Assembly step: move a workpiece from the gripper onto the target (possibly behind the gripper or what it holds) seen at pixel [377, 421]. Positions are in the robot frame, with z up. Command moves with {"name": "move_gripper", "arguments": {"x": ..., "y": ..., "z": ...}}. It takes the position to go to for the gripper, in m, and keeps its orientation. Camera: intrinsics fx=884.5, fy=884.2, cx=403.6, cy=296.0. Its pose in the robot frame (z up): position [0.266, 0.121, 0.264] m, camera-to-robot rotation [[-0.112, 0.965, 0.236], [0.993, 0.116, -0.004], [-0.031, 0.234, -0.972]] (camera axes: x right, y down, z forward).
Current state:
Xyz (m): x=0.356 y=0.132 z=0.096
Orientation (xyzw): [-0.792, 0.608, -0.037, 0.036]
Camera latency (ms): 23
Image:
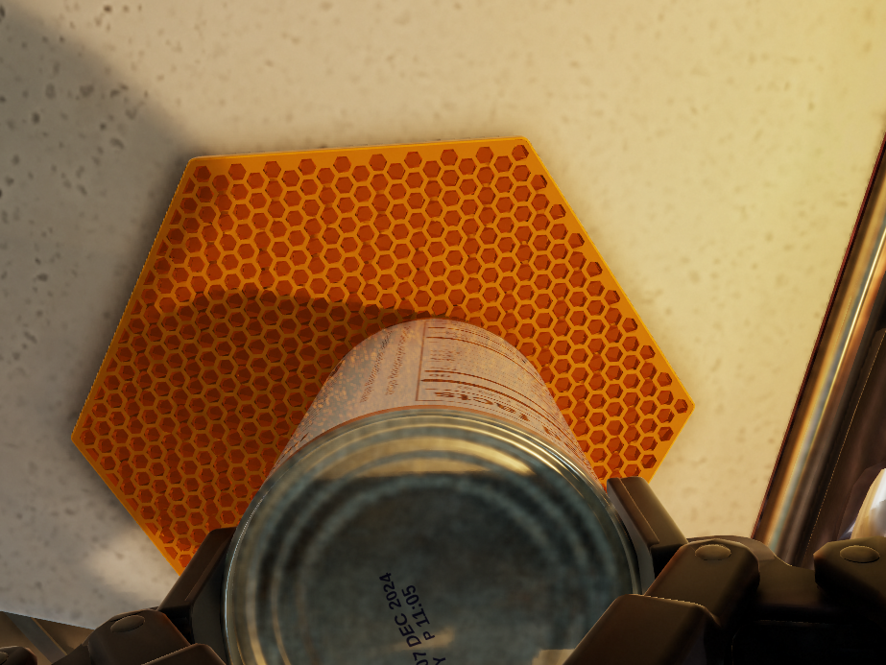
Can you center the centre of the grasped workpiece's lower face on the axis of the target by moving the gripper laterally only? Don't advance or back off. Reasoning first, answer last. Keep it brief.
Now at x=0.356 y=0.132 z=0.096
Move by x=0.000 y=-0.018 z=0.000
x: 0.356 + 0.000 = 0.356
y: 0.132 - 0.018 = 0.114
z: 0.096 + 0.000 = 0.096
Answer: {"name": "move_gripper", "arguments": {"x": 0.356, "y": 0.114, "z": 0.096}}

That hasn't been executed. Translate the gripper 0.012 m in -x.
{"name": "move_gripper", "arguments": {"x": 0.344, "y": 0.132, "z": 0.096}}
